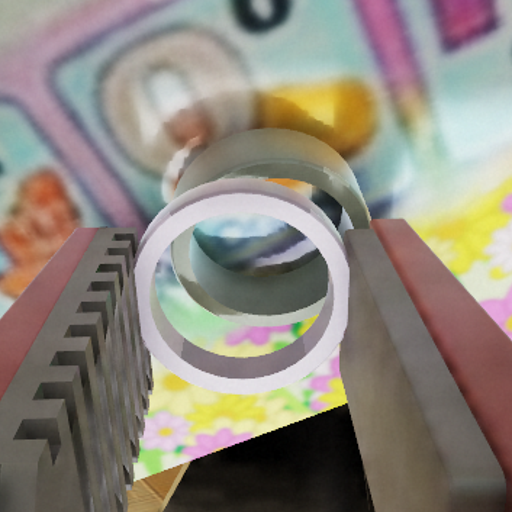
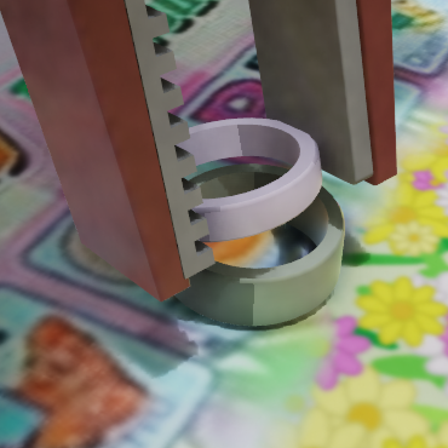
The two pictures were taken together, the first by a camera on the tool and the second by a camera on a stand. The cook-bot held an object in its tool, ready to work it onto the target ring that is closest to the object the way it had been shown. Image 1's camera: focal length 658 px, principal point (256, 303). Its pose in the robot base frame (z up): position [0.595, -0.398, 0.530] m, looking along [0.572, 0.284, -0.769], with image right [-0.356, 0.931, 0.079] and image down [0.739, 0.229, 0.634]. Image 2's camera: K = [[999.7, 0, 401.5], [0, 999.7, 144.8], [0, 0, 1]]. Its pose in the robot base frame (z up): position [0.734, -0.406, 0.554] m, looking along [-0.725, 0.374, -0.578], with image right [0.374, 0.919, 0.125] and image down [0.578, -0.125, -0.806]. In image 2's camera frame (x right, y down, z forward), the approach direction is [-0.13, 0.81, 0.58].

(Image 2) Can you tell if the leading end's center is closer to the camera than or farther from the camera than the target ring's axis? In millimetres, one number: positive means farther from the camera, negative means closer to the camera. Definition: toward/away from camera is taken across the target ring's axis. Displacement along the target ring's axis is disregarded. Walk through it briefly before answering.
Image 2: leading end at (229, 192), target ring at (254, 217)
Image 1: leading end at (242, 282), target ring at (272, 252)
Let g be the gap along the axis, d the offset away from image 2's camera, and s the offset to the right in image 2
s ≈ -3.4 mm
In image 2 it looks 3.0 mm out along the axis: 0.76 g + 0.65 d + 0.01 s = 3.0
In image 1 it looks 2.7 mm out along the axis: 0.58 g - 0.56 d + 0.59 s = 2.7
Solving: g = 5.9 mm, d = -2.3 mm
Answer: -2.3
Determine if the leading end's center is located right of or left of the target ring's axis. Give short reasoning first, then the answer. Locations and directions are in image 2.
Leading end at (229, 192), target ring at (254, 217)
Gap along the axis ≈ 5.9 mm
Pushed straight on, it lands at (228, 227)
Its miss has a component of 25.7 px left
Scale that way ≈ 7.62 px/mm
Offset = 25.7 / 7.62 = 3.4 mm
Answer: Left
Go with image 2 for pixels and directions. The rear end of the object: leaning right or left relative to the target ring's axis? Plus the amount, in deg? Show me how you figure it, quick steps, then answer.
Leading end at (229, 192)
10 mm back along its center line: (216, 122)
If it were straight, that would be at (231, 128)
The difference has a component of 15.5 px left
At about 8.25 px/mm, that's 15.5 / 8.25 = 1.9 mm
Its rear end leans asin(1.9 / 10) = 11° that way, so its leading end points right
Answer: Left, 11°
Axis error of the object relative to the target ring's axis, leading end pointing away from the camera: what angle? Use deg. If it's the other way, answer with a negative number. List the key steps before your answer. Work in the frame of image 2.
Leading end at (229, 192)
10 mm back along its center line: (216, 122)
If it were straight, that would be at (231, 128)
The difference has a component of 7.3 px farther from the camera
At about 4.68 px/mm, that's 7.3 / 4.68 = 1.6 mm
Its rear end leans asin(1.6 / 10) = 9° that way, so its leading end points closer to the camera
Answer: -9
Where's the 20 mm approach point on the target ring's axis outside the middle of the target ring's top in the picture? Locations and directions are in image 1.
(292, 371)
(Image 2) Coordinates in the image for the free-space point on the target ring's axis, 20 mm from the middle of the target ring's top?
(261, 92)
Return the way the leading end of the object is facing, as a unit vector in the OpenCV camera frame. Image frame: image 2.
[0.08, 0.88, 0.46]
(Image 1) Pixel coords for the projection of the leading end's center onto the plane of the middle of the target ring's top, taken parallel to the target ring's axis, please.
(239, 252)
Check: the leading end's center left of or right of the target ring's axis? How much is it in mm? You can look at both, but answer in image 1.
Left, 4.0 mm
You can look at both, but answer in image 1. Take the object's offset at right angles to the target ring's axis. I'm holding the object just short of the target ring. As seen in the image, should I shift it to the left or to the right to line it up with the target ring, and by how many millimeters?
To the right, 4.0 mm
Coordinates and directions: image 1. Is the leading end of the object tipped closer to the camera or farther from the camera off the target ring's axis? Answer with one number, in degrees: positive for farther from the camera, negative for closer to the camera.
+14
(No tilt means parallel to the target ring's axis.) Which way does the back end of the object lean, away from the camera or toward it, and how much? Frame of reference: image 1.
Toward the camera, 14 degrees.
